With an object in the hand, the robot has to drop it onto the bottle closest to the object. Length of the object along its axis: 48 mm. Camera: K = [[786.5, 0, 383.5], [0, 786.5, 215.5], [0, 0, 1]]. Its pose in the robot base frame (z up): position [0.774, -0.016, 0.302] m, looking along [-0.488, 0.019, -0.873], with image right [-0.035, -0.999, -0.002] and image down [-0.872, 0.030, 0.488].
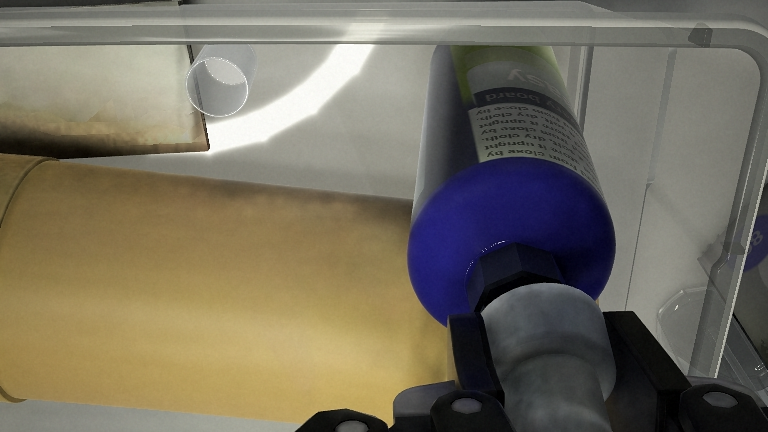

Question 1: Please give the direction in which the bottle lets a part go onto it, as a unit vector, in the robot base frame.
[0.00, 0.00, -1.00]
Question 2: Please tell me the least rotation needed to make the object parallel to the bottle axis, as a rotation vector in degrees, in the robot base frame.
[-1, 6, 0]
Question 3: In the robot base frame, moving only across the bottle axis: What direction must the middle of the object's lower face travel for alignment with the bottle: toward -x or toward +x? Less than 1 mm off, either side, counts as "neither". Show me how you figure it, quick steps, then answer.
Move to the right ≈ -2.1 mm, along [0.26, -0.97, 0.00]
Move further from the camera ≈ -0.1 mm, along [-0.97, -0.26, 0.00]
x: -2.1 × 0.26 + -0.1 × -0.97 = -0.4 mm
Final answer: neither
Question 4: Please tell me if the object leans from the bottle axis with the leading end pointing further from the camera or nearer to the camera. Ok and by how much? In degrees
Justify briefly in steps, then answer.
Leading end at x=537, y=332
20 mm back along its center line: x=556, y=404
If it were straight, that would be at x=555, y=396
The difference has a component of 8.0 px further from the camera
At about 3.9 px/mm, that's 8.0 / 3.9 = 2.1 mm
Its tail end leans asin(2.1 / 20) = 6° that way, so its leading end points nearer to the camera
Final answer: Nearer, 6 deg
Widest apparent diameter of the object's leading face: 132 px
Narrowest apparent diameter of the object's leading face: 94 px
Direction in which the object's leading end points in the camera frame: [-0.02, -0.57, 0.82]
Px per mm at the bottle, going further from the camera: 3.6
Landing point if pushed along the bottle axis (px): x=532, y=311
